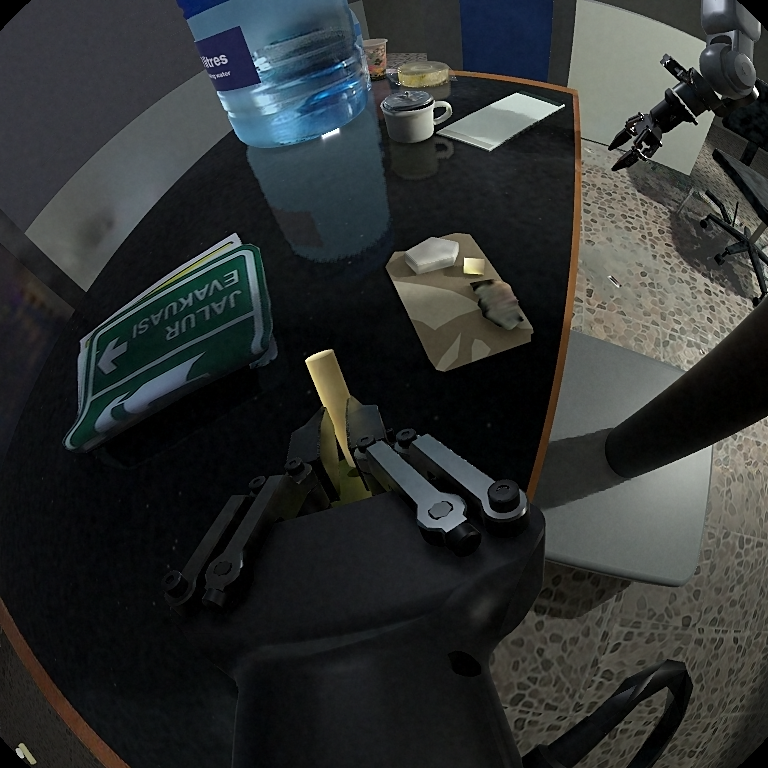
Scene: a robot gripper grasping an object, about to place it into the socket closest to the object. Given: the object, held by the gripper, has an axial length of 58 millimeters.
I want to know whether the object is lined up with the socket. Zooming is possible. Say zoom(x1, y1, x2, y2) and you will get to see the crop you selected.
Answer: zoom(300, 350, 450, 500)
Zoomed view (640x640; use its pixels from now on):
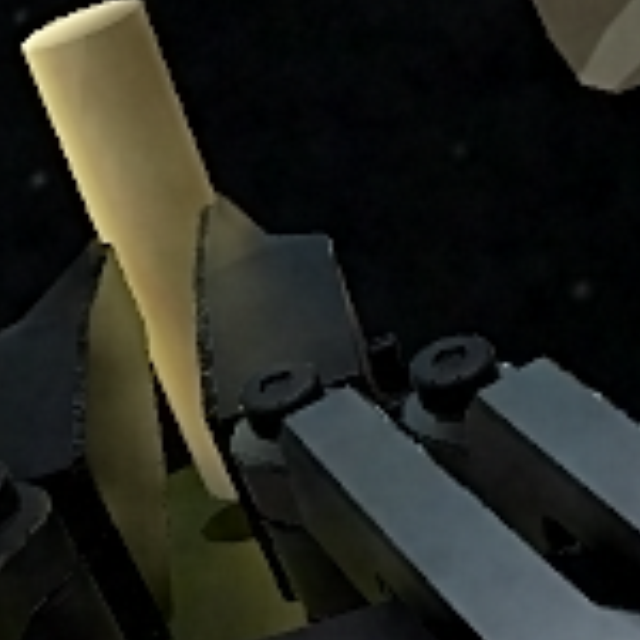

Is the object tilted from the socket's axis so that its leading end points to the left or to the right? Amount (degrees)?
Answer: Right, 2°

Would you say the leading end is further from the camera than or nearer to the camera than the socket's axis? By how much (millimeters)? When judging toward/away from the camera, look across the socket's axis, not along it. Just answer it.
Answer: Nearer, 3 mm

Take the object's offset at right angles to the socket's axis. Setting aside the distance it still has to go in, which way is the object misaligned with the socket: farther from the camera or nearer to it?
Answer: Nearer

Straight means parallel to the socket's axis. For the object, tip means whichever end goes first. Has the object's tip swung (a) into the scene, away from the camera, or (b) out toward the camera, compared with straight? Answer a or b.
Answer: a

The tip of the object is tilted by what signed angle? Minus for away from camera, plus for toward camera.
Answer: -13°

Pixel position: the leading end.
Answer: [258, 465]

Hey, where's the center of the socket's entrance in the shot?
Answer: [274, 507]

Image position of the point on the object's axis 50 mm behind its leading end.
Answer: [107, 90]

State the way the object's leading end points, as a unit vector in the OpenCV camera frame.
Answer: [0.31, 0.89, 0.33]

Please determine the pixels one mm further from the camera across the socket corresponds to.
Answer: 2.5

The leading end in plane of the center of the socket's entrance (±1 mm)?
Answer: No

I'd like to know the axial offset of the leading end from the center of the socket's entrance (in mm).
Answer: 7 mm

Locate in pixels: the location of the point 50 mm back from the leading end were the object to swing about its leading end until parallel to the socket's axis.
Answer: [114, 74]

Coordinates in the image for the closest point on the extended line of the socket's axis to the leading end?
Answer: [255, 459]

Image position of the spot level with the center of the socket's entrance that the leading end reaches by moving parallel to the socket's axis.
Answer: [277, 515]
